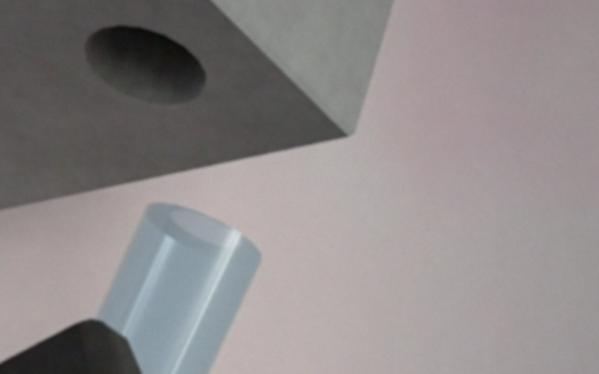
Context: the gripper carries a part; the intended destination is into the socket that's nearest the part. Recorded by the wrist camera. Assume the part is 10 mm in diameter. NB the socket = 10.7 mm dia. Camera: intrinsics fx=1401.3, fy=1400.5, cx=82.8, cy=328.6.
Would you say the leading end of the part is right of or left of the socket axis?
Right
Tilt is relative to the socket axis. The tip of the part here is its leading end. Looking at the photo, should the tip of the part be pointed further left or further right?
It should be pointed further left.
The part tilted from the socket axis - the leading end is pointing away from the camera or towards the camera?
Towards
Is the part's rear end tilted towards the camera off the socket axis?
No
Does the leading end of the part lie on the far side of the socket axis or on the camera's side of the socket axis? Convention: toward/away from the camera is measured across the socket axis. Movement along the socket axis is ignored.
Camera's side
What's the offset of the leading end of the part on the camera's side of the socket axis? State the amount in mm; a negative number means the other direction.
2.4
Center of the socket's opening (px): (145, 66)
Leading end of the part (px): (205, 228)
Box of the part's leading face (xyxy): [147, 196, 264, 259]
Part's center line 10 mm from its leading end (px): (152, 343)
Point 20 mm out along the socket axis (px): (68, 273)
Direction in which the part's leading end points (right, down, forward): [0.42, -0.89, 0.20]
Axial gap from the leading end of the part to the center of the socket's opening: 13.6 mm
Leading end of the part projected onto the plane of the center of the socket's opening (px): (252, 86)
